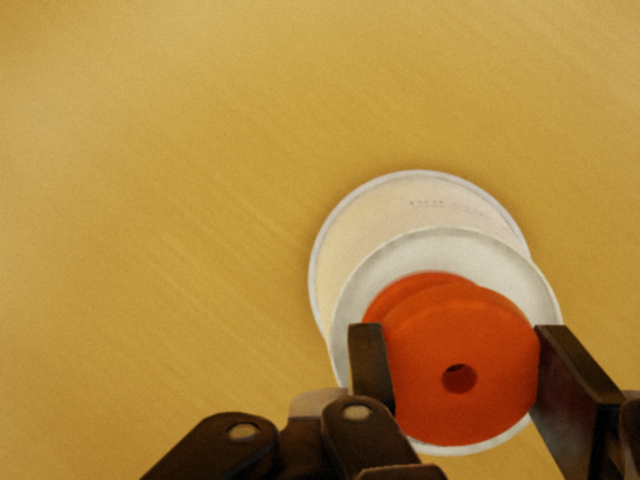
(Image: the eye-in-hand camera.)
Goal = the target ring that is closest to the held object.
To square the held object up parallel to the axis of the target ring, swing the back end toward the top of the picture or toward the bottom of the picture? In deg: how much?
19 degrees up
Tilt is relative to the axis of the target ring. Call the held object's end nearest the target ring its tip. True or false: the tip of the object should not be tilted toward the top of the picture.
True
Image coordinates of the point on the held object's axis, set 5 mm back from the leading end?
(455, 367)
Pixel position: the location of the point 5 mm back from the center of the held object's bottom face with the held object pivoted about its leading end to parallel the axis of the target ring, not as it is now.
(453, 360)
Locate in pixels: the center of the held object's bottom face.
(451, 354)
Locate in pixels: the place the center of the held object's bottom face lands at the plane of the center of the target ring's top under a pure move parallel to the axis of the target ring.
(446, 343)
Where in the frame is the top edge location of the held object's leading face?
(457, 280)
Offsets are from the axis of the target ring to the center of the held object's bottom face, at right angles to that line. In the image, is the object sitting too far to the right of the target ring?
Yes
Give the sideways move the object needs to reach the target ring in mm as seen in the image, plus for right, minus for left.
-3 mm
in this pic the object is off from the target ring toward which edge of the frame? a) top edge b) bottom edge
a
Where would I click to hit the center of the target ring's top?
(434, 350)
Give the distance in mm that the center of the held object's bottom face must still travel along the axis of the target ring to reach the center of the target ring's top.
Can't tell exactly when looking along the axis: roughly 3 to 23 mm. A look from the side would settle it.
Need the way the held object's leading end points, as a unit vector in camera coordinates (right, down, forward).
[-0.01, -0.40, 0.92]
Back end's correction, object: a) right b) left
b
